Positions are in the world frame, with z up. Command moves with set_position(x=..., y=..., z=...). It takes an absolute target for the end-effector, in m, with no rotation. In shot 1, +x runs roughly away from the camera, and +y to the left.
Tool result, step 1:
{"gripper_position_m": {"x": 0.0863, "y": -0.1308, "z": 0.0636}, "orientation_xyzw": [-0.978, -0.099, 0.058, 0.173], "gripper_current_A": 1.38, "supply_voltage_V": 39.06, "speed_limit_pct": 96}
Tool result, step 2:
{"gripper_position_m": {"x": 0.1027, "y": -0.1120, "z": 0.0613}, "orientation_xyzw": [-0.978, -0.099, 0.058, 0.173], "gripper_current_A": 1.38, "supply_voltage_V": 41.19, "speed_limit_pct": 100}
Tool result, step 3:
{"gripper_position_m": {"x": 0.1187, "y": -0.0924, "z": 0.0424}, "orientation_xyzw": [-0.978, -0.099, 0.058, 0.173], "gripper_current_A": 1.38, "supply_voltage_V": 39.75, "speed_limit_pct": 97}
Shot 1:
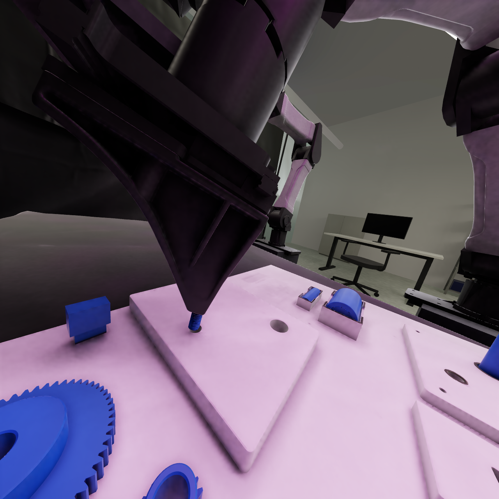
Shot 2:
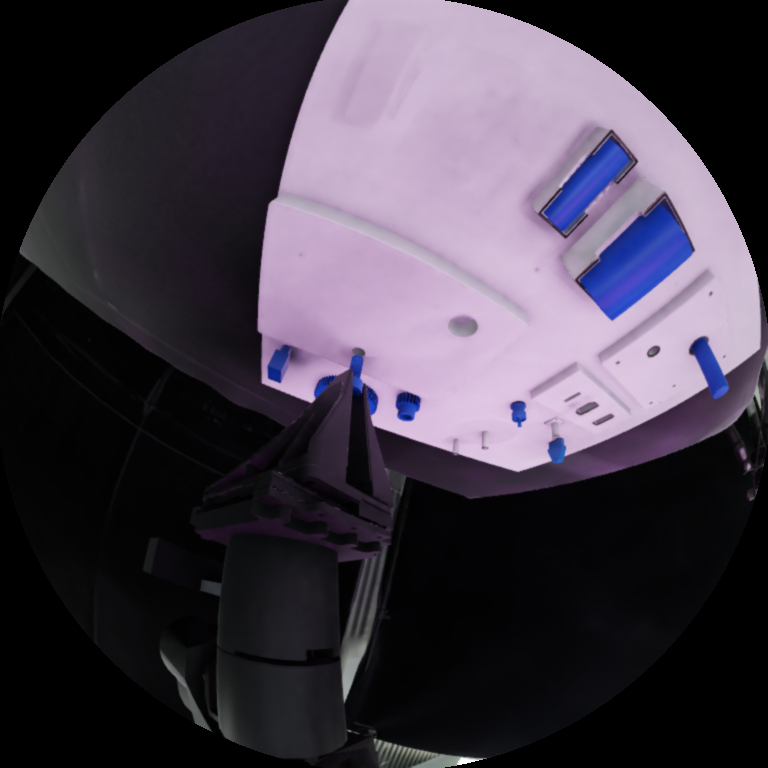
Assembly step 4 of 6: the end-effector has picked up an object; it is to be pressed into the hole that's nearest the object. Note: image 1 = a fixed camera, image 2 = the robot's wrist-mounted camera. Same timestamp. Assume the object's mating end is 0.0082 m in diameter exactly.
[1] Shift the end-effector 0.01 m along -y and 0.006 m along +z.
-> set_position(x=0.1187, y=-0.1024, z=0.0484)

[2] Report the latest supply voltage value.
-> 39.75 V

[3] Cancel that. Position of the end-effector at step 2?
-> {"x": 0.1027, "y": -0.1120, "z": 0.0613}
